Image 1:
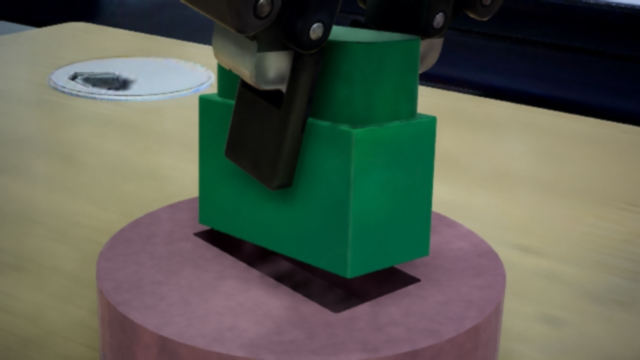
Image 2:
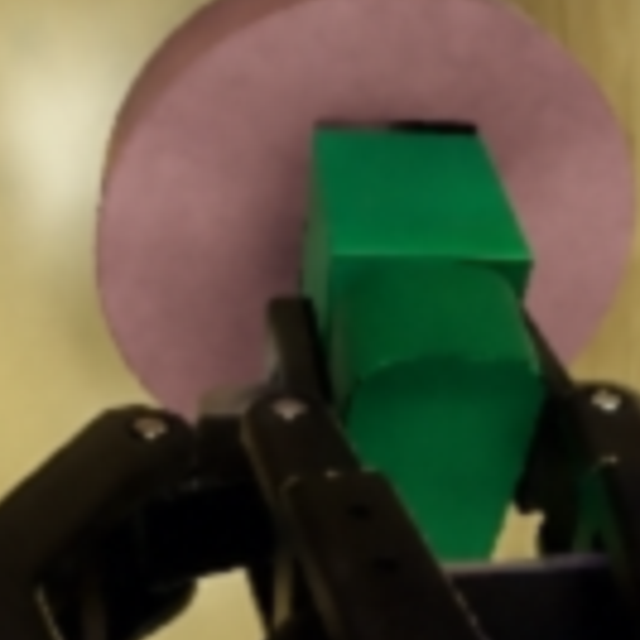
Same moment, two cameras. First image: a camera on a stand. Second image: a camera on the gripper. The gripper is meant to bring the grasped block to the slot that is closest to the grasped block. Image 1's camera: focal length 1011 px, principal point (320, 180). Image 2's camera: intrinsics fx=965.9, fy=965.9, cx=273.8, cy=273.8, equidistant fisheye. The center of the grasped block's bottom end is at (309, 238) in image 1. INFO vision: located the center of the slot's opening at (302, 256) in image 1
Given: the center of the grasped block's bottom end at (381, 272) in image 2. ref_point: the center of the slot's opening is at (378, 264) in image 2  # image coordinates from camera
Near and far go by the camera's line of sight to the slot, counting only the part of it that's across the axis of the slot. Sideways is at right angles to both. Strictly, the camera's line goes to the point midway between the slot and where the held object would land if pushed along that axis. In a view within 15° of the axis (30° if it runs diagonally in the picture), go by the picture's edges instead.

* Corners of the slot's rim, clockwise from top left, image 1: (191, 233), (275, 209), (422, 280), (336, 314)
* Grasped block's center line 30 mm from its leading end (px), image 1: (311, 133)
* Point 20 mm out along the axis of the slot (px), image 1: (304, 190)
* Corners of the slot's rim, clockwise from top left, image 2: (315, 117), (478, 123), (429, 385), (289, 388)
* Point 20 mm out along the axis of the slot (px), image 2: (400, 320)
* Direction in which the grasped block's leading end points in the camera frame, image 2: [-0.03, -0.60, 0.80]
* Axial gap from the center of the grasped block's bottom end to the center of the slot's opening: 5.8 mm
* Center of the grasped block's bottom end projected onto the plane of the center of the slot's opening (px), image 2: (375, 257)
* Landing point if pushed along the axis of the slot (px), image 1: (308, 257)
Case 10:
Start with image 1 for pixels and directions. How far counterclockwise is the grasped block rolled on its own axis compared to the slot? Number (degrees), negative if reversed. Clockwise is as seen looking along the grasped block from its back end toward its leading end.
2
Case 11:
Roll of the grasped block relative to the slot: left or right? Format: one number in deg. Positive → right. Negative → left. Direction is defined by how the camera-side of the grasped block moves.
2
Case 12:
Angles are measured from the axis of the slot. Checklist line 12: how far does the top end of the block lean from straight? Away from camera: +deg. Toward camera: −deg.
6°
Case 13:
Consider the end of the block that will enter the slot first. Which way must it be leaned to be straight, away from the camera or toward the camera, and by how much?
Away from the camera, 6°
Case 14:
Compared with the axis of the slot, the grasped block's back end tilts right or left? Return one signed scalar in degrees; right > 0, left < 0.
0
